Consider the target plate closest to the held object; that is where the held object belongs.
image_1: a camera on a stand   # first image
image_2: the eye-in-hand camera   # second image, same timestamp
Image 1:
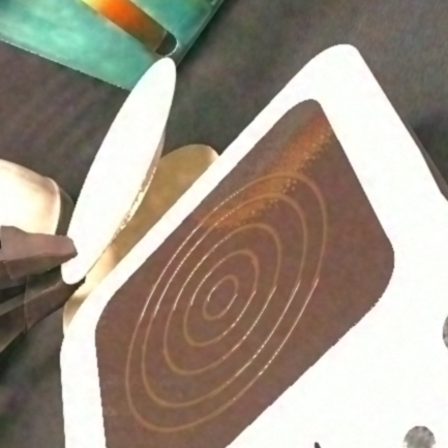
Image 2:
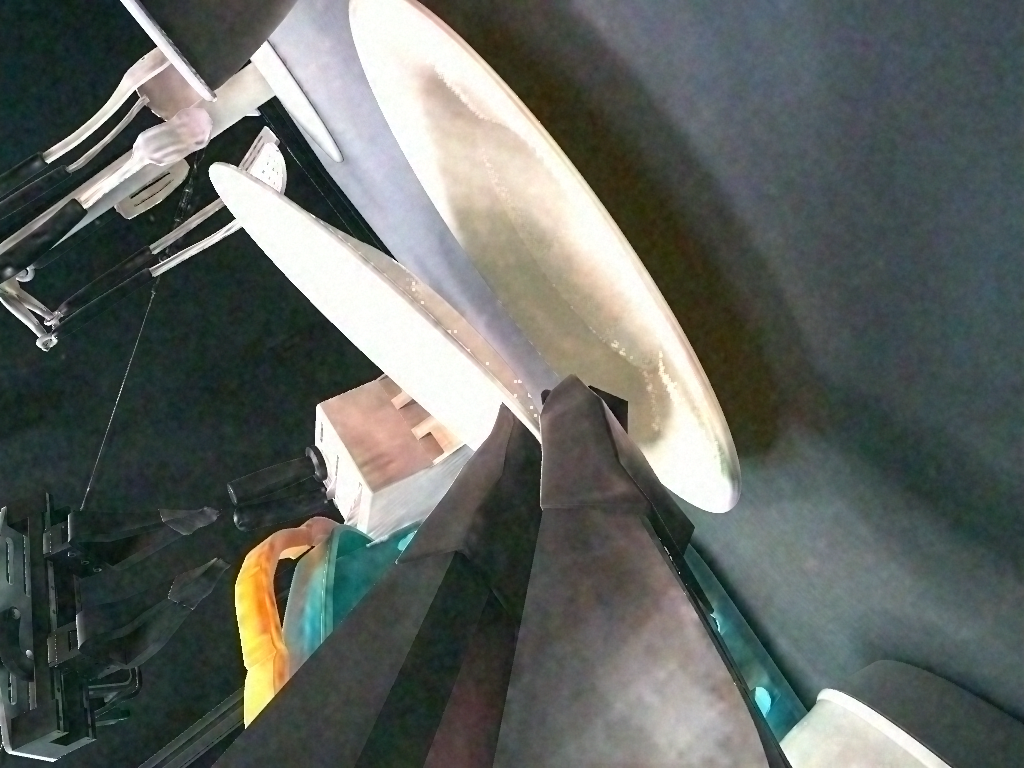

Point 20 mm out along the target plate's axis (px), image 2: (433, 349)
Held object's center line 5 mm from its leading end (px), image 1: (125, 173)
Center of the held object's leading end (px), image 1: (136, 178)
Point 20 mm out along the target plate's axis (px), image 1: (99, 221)
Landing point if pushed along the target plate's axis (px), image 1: (168, 200)
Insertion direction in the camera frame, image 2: [0.80, -0.60, 0.07]
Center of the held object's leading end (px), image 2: (441, 332)
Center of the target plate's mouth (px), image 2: (528, 278)
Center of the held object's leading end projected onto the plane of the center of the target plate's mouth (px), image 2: (507, 283)

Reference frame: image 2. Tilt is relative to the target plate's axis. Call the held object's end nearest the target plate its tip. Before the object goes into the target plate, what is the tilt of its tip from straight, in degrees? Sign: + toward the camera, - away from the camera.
-8°
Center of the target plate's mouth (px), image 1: (138, 247)

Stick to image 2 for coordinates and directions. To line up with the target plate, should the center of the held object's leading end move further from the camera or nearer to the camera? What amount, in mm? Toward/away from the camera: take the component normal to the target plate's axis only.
Nearer, 22 mm

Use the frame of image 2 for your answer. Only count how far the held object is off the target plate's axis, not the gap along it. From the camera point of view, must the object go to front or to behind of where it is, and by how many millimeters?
To front, 22 mm
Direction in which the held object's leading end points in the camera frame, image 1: [0.91, 0.42, 0.09]

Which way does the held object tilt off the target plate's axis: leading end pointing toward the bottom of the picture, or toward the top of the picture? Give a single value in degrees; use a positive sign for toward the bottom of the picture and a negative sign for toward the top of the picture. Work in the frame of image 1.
-10

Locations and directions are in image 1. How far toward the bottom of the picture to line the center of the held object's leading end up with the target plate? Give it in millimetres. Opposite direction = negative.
22

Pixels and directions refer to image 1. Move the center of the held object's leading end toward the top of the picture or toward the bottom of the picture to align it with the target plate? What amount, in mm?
Down, 22 mm
